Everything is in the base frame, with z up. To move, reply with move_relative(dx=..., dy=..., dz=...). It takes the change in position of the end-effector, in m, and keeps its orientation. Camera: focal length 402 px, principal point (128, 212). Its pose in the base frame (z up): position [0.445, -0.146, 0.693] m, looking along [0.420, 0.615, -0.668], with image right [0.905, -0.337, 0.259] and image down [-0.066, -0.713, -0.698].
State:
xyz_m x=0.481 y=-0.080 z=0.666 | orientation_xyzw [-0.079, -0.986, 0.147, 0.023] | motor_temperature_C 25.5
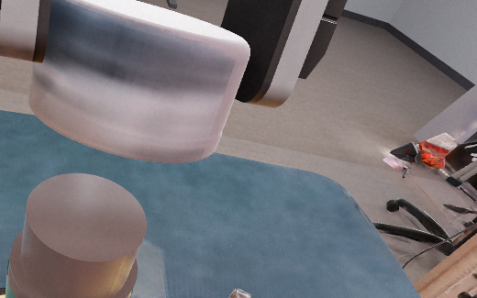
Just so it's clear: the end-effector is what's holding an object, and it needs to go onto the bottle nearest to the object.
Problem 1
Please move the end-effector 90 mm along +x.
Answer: move_relative(dx=0.090, dy=0.000, dz=0.000)
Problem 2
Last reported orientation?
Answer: [-0.079, -0.986, 0.147, 0.023]
